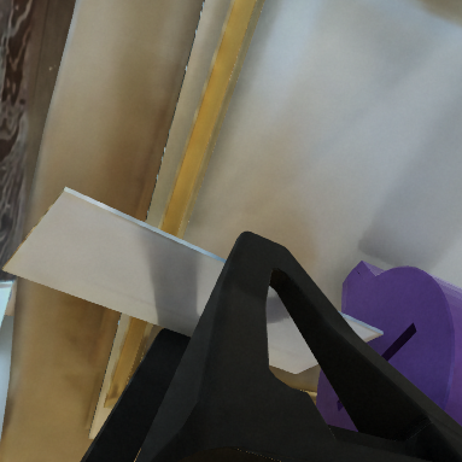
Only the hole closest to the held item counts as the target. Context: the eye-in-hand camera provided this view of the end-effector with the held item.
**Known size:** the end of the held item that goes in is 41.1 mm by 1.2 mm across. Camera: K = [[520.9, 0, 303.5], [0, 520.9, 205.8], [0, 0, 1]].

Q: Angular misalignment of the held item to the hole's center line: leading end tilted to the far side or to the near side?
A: Far side

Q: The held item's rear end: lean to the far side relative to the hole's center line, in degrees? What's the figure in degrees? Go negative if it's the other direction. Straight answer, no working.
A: -10

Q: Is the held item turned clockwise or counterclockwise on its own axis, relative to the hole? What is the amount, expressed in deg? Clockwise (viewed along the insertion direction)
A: Clockwise, 17°

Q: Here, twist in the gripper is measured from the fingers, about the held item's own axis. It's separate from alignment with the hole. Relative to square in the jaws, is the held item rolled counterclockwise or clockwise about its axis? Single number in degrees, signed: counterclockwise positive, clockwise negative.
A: -16

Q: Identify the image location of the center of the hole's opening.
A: (374, 369)

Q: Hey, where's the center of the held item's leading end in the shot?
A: (337, 354)

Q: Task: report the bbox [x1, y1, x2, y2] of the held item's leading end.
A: [295, 331, 384, 374]

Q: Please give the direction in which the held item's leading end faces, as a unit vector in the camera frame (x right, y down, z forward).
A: [0.76, 0.43, 0.49]

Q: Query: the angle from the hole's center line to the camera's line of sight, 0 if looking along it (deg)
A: 56°

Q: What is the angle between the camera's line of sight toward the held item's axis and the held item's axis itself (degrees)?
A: 51°

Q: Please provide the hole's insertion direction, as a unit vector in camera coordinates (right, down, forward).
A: [0.85, 0.39, 0.35]

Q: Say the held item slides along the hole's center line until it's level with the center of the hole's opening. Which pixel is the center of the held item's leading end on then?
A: (373, 367)

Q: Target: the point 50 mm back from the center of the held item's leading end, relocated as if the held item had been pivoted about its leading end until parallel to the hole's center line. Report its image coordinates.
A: (191, 303)

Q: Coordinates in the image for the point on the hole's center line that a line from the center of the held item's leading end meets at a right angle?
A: (337, 356)
